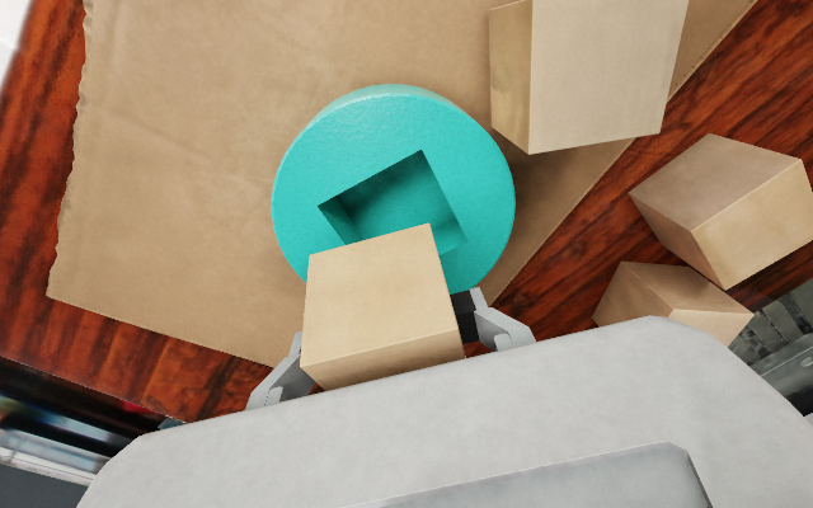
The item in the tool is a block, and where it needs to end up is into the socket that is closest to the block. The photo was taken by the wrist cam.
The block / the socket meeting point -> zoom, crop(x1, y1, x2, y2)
crop(200, 80, 580, 460)
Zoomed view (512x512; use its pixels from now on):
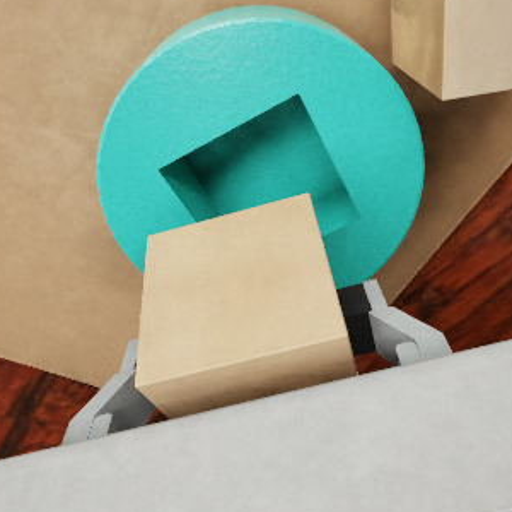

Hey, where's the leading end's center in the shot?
(249, 263)

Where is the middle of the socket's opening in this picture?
(264, 195)

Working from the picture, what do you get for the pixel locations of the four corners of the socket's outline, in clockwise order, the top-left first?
(157, 169), (298, 92), (361, 218), (236, 277)

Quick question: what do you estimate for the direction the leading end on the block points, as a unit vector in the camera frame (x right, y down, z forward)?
[-0.13, -0.71, 0.69]

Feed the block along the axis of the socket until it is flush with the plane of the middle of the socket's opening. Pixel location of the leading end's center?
(249, 238)

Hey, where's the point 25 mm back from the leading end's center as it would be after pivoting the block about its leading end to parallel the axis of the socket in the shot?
(250, 304)

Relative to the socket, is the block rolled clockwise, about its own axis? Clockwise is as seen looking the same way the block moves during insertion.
yes

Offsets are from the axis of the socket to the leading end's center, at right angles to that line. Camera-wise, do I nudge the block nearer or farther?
nearer

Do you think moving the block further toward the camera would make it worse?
No

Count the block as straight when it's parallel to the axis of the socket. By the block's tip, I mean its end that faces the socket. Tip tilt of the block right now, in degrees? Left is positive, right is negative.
+4°

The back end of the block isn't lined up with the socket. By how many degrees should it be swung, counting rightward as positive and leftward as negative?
-4°

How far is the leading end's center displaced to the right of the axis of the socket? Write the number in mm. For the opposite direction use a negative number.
-7

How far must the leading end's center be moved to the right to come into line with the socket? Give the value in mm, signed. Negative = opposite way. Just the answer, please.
7

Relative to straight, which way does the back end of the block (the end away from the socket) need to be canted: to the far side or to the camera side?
Camera side

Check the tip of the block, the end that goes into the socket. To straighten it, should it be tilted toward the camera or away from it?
Away from it

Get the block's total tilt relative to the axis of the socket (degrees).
15°
